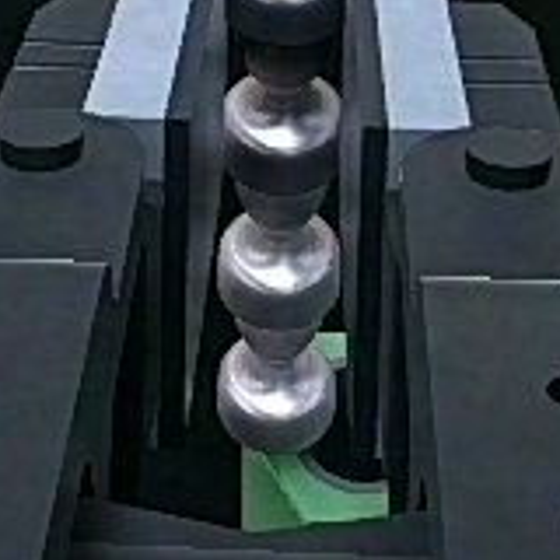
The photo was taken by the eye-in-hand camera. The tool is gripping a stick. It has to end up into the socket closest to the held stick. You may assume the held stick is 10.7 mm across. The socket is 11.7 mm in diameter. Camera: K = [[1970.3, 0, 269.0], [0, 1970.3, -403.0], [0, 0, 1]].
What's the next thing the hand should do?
Swing the stick's top 7° to the near side, pivoting on its bottom. Shift the stick 8 mm right. Then slide it straight in.
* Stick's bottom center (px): [275, 406]
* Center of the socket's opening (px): [362, 422]
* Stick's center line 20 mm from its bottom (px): [279, 250]
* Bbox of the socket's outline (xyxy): [299, 365, 425, 482]
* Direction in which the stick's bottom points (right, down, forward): [-0.02, 0.88, 0.48]
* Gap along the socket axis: 3 mm
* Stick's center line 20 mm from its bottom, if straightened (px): [278, 274]
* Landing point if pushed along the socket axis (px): [275, 422]
